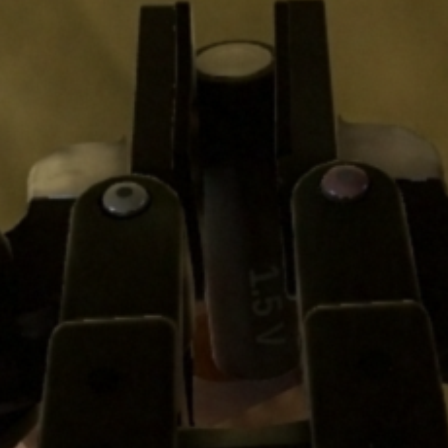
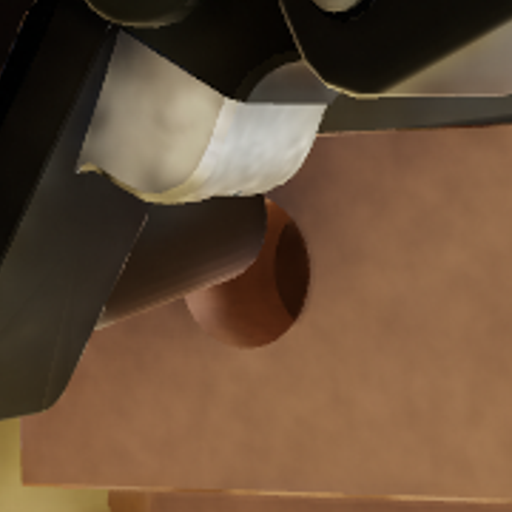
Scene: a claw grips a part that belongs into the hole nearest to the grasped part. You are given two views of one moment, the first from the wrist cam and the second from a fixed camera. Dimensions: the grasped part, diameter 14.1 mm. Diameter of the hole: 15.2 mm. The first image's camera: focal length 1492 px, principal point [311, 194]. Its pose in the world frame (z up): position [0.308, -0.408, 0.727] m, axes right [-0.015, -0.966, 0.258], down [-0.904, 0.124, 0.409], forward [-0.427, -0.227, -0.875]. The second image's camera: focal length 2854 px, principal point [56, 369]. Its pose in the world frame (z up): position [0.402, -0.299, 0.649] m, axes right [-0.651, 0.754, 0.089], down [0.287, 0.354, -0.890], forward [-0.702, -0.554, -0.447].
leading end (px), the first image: [260, 361]
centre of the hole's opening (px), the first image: [223, 345]
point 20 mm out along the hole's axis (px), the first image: [225, 248]
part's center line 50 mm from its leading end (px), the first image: [233, 62]
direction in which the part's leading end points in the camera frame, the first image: [0.05, 0.86, 0.51]
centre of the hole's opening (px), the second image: [244, 271]
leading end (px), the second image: [216, 207]
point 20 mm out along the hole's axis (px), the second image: [124, 276]
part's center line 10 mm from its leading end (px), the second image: [159, 226]
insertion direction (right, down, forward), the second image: [0.61, -0.05, 0.79]
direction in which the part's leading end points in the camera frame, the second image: [0.59, -0.23, 0.77]
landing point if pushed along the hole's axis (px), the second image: [221, 207]
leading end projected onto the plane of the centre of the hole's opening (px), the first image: [260, 365]
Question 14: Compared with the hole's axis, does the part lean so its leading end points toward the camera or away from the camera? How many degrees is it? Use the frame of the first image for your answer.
toward, 9°
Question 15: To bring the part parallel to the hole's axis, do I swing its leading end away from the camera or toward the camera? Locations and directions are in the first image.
away
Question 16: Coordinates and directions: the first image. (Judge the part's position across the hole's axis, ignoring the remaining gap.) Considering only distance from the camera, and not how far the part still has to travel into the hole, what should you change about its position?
Move it farther from the camera
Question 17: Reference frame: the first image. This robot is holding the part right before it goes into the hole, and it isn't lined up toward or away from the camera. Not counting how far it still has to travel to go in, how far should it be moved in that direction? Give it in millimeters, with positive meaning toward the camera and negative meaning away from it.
-3.9 mm
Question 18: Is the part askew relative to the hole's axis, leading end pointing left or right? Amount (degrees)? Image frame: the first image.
right, 6°
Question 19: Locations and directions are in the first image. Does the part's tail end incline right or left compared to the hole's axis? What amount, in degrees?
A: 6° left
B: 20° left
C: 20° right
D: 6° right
A
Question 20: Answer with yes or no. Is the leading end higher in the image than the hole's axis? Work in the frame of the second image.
yes
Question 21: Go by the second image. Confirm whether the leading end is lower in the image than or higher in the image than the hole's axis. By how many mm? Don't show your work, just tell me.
higher, 6.4 mm
